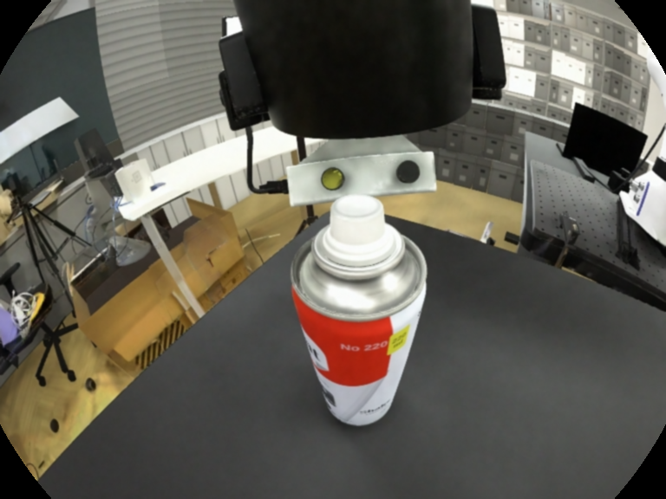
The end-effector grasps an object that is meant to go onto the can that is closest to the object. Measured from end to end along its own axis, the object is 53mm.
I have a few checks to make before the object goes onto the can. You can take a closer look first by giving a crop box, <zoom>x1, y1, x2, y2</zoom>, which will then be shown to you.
<zoom>210, 0, 540, 330</zoom>
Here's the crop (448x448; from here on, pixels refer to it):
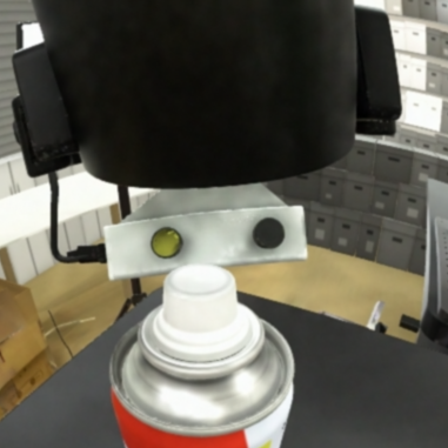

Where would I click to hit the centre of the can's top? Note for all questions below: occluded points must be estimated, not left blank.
(199, 278)

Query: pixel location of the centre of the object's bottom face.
(216, 130)

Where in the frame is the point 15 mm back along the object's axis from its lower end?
(205, 57)

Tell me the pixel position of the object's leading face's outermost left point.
(88, 150)

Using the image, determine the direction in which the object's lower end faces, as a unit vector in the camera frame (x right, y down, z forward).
[0.18, 0.62, 0.76]

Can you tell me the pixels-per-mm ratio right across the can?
4.4

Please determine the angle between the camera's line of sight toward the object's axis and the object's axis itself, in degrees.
73

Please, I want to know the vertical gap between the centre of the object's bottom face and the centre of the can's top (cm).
3.31

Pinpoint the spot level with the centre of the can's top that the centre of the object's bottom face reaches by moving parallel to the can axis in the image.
(219, 276)

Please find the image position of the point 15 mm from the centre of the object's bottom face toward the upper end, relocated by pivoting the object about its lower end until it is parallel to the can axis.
(211, 56)

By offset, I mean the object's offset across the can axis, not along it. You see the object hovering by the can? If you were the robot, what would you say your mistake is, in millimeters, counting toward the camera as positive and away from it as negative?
-1.0 mm

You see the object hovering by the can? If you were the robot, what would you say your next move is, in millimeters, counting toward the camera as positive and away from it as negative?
+1.0 mm

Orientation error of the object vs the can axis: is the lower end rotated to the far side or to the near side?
far side

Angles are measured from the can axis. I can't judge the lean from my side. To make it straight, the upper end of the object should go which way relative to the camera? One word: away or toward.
away

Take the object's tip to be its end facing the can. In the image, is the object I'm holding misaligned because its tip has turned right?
Yes

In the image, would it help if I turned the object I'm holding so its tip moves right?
No

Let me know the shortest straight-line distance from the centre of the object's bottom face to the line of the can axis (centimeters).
0.47

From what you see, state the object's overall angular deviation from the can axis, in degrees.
14
